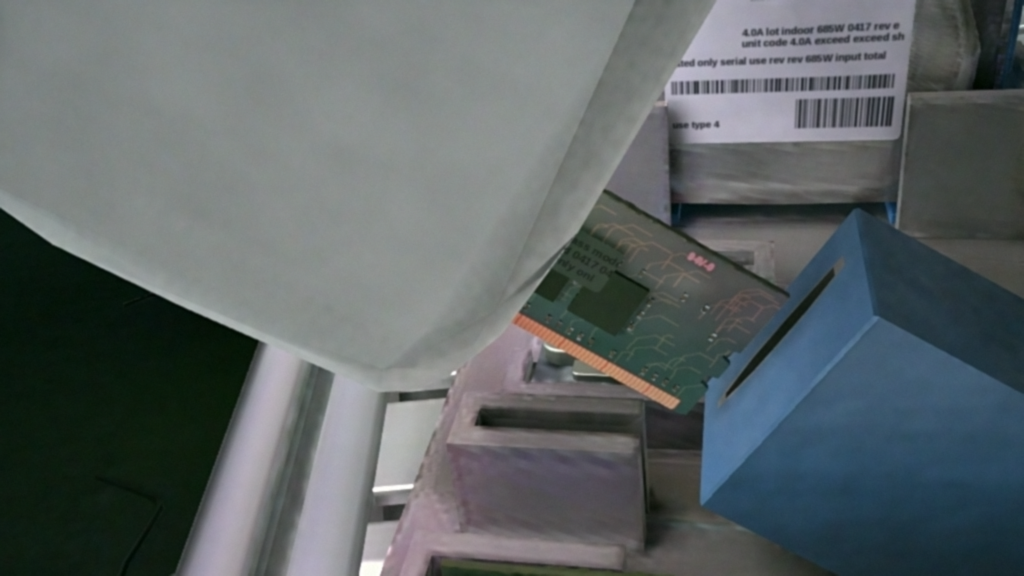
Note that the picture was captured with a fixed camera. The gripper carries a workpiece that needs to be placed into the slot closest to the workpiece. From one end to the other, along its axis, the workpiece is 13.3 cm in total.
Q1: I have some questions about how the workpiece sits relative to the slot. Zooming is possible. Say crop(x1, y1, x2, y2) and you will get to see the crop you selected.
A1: crop(530, 106, 1000, 576)
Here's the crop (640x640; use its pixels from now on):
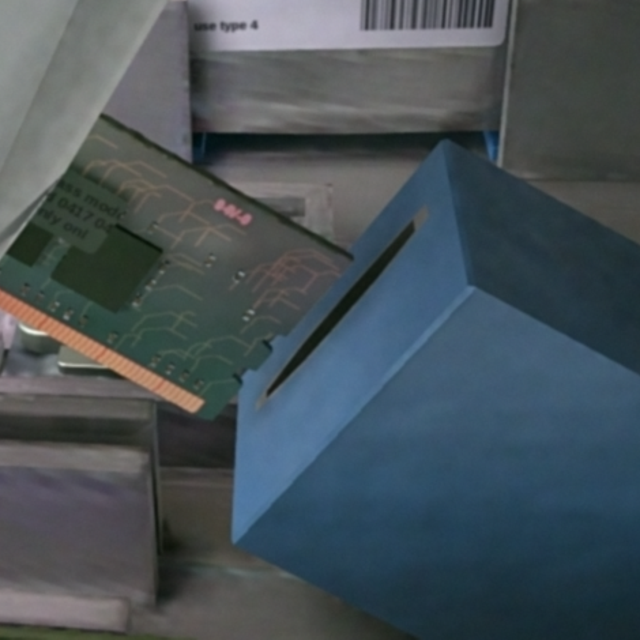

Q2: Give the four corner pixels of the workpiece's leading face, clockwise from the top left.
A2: [354, 255], [354, 261], [210, 423], [211, 416]

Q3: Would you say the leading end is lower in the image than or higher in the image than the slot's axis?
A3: lower

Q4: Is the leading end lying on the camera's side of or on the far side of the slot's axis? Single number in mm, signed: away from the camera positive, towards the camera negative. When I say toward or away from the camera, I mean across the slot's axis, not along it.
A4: -1.3

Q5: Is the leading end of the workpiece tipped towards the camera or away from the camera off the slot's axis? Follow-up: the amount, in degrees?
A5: 0°

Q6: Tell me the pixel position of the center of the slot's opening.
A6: [336, 315]

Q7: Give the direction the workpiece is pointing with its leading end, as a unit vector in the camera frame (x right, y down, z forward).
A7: [0.87, 0.48, 0.11]

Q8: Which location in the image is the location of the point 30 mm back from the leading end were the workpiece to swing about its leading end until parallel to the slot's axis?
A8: [64, 231]

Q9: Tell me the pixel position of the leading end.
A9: [278, 343]

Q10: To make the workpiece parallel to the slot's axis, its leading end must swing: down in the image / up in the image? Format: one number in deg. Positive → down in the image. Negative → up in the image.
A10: -1

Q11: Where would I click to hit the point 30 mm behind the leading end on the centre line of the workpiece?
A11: [67, 226]

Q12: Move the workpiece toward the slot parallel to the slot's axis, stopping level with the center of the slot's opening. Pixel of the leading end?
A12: [315, 362]
